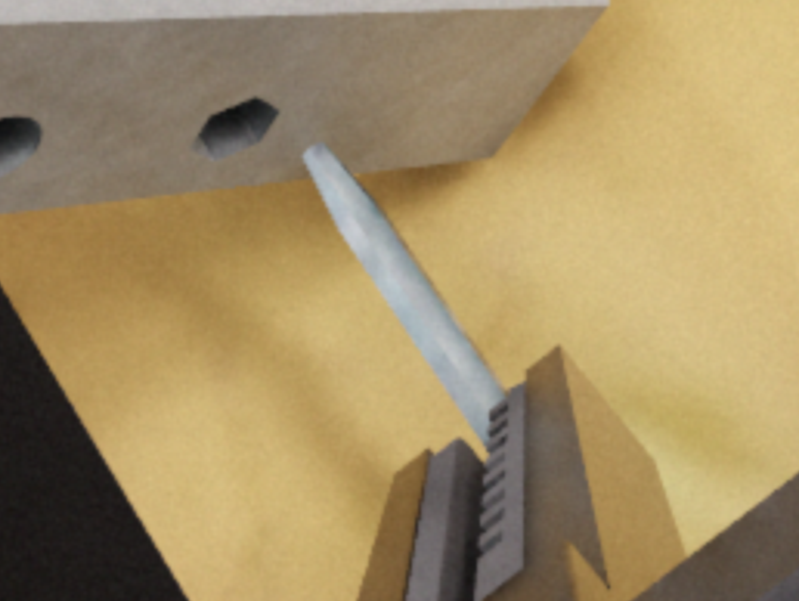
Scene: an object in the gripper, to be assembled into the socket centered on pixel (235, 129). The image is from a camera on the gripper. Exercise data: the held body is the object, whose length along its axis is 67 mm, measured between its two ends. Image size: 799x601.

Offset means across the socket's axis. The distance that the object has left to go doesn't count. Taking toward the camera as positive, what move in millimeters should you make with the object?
8.0 mm

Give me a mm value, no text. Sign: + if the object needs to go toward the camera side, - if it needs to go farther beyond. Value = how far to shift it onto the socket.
8.0

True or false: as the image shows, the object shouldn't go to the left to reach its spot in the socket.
False

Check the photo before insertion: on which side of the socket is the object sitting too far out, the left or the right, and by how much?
The right, 4.8 mm

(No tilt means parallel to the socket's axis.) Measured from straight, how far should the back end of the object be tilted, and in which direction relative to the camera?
5°, toward the camera

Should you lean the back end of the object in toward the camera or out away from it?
toward

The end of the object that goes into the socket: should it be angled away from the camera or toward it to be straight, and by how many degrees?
Away from the camera, 5°
